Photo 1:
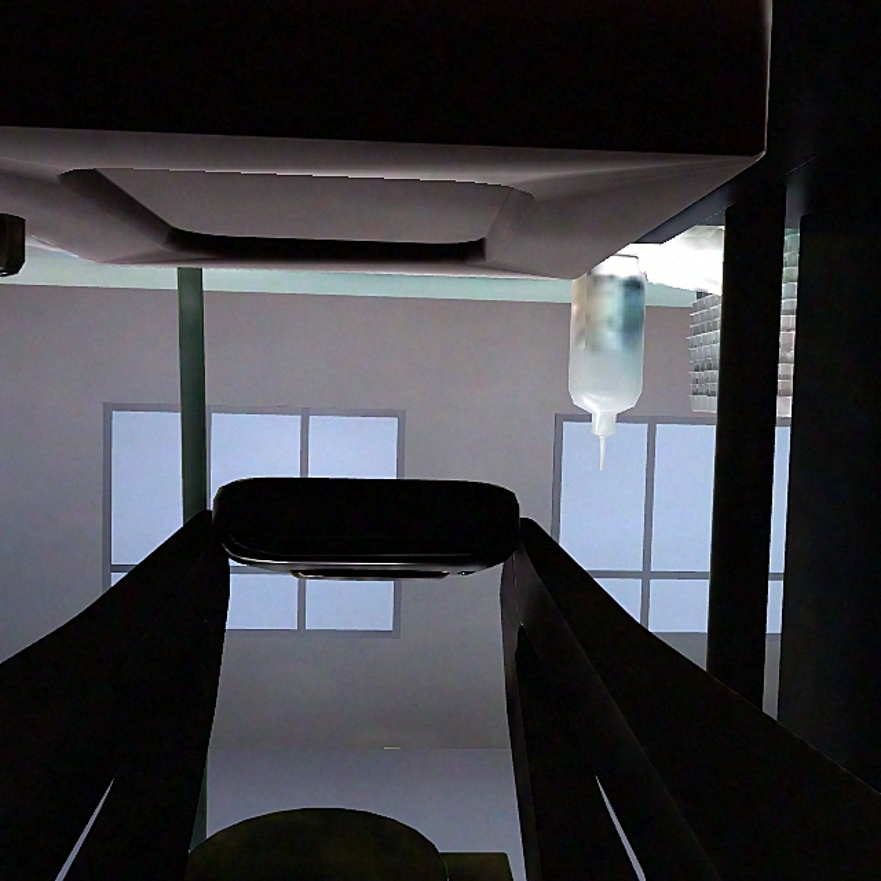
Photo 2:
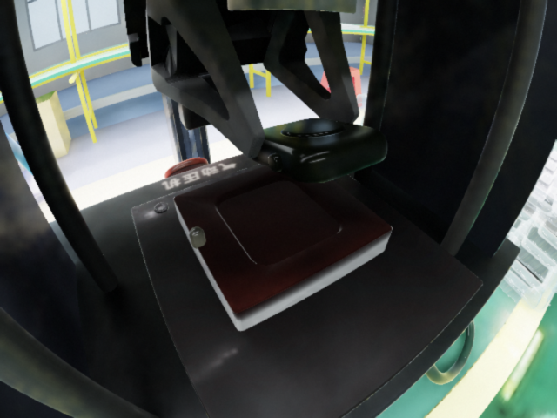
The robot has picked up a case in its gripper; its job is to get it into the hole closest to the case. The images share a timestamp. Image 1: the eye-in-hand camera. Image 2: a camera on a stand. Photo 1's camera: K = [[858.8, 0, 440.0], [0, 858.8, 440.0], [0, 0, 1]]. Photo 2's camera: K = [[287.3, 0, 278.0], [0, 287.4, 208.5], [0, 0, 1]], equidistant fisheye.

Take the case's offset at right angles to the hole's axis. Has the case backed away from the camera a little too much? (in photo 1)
Yes
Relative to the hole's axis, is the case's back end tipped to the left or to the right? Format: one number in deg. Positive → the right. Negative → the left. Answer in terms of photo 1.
-1
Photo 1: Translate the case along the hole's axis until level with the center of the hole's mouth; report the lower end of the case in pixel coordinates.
[376, 252]
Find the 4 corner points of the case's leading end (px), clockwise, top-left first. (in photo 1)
[202, 473], [527, 479], [487, 515], [260, 511]
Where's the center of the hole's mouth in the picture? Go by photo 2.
[276, 211]
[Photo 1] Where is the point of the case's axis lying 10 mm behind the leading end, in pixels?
[369, 568]
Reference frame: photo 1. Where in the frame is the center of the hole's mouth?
[318, 229]
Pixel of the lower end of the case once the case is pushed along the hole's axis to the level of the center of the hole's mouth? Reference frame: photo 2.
[308, 226]
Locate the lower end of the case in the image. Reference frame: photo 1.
[371, 498]
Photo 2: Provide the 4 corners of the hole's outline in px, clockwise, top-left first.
[208, 198], [288, 170], [352, 225], [258, 271]
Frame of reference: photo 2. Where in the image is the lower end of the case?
[315, 156]
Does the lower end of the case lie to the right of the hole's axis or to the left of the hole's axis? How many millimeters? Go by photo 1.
Right, 7.7 mm
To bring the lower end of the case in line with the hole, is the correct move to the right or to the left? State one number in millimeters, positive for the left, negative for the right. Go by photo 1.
7.7
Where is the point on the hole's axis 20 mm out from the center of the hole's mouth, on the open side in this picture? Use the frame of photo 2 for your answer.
[276, 175]
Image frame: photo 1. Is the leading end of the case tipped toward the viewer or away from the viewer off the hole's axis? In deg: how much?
Away, 13°
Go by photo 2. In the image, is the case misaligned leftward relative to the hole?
No
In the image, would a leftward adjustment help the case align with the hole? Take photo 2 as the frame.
Yes
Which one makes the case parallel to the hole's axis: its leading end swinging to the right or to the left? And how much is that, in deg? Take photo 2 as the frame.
Left, 8°
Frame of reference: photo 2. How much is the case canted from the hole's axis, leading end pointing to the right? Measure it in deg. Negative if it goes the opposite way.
8
